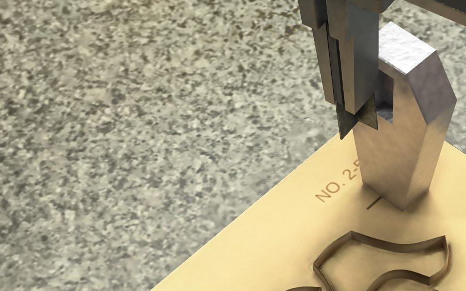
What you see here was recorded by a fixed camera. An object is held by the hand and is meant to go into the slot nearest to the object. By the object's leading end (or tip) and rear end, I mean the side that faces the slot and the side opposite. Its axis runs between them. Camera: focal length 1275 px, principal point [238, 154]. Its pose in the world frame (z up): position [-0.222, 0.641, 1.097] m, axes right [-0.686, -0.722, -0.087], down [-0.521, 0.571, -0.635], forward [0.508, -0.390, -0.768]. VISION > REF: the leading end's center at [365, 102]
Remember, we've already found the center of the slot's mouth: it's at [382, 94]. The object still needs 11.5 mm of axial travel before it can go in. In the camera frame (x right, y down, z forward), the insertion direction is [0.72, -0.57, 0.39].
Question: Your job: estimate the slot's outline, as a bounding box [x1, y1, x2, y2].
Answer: [371, 64, 393, 124]
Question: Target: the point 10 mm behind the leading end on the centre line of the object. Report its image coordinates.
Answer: [350, 120]
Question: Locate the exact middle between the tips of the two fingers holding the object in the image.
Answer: [351, 92]
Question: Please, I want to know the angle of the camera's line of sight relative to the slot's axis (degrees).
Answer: 60°
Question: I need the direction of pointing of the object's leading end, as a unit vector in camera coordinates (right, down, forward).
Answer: [0.62, -0.66, 0.42]
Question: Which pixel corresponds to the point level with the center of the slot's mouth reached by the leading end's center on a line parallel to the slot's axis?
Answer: [386, 86]
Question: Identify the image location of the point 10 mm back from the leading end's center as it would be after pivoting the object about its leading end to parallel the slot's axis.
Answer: [347, 117]
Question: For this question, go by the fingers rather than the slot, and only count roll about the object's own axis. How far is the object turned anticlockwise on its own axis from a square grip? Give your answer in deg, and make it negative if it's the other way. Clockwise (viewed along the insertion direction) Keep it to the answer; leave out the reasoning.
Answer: 1
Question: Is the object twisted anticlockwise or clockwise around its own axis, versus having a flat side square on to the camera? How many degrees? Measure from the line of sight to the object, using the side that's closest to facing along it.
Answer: anticlockwise, 29°
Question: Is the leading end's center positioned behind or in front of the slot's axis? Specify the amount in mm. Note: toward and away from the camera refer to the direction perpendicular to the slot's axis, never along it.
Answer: in front, 6.7 mm
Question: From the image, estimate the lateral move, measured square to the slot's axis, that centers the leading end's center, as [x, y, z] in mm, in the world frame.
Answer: [2.1, 0.0, -6.5]
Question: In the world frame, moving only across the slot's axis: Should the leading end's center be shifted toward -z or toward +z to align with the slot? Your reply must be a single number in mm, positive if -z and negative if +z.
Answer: 6.5
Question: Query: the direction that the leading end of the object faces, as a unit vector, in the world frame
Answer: [0.13, -0.99, 0.05]
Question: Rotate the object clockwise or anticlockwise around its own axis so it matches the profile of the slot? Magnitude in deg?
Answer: clockwise, 2°
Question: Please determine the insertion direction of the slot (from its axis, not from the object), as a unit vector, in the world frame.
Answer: [0.00, -1.00, 0.00]
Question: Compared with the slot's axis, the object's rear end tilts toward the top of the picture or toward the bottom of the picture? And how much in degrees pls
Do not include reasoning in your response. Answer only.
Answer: down, 8°
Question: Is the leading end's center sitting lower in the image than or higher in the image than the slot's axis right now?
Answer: higher
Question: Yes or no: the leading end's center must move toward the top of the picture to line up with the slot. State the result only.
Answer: no
